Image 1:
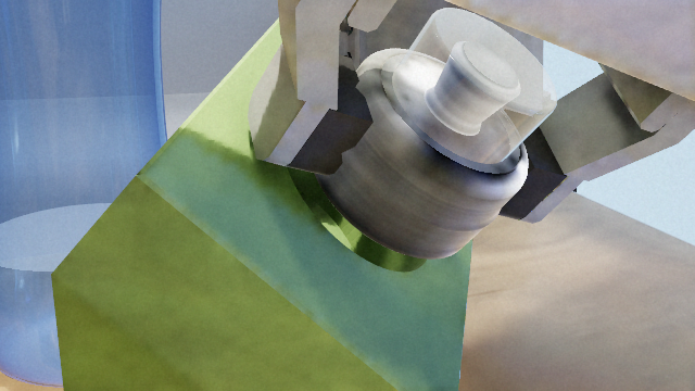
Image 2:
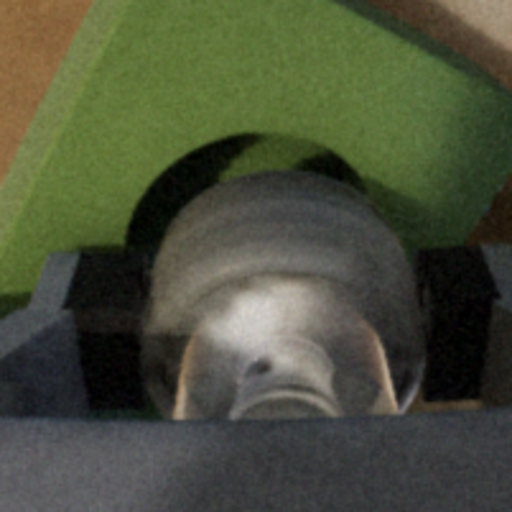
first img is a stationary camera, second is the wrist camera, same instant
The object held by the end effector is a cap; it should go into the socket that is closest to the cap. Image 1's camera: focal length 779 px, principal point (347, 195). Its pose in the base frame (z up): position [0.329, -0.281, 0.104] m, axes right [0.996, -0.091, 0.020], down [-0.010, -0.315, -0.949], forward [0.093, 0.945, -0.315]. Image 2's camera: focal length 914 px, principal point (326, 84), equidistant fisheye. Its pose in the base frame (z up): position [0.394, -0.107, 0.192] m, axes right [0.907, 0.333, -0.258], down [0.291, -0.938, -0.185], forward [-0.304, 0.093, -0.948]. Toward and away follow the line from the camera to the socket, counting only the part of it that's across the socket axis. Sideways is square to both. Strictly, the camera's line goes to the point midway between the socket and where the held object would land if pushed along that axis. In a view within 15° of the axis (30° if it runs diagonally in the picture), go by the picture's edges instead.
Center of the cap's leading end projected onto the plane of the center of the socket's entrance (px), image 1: (372, 202)
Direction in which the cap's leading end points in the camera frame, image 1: [-0.49, 0.64, 0.59]
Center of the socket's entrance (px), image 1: (359, 189)
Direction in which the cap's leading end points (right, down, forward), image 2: [-0.06, -0.35, 0.93]

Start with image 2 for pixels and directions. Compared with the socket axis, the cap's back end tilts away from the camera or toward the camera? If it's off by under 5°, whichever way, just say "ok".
ok

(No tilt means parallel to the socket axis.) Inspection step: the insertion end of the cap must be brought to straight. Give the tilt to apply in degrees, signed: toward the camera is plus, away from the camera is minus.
4°

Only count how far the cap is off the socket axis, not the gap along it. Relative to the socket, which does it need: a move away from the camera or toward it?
toward

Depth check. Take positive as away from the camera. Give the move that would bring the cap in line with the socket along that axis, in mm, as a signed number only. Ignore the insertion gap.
-3.1
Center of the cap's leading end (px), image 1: (390, 186)
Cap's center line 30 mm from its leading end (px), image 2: (285, 405)
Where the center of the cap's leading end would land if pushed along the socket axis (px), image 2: (273, 262)
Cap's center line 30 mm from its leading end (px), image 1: (472, 83)
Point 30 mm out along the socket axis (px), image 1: (459, 99)

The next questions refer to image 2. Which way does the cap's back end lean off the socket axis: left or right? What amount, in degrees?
Left, 11°
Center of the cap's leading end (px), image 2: (280, 280)
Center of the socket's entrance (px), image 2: (253, 252)
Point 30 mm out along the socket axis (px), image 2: (296, 366)

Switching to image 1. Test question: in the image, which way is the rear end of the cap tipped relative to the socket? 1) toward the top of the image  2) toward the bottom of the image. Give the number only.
1

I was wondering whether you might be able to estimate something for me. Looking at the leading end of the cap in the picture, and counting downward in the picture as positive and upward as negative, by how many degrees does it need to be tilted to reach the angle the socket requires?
-8°

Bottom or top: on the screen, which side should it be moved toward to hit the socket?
top

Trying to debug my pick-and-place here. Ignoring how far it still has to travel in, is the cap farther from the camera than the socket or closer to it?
Farther
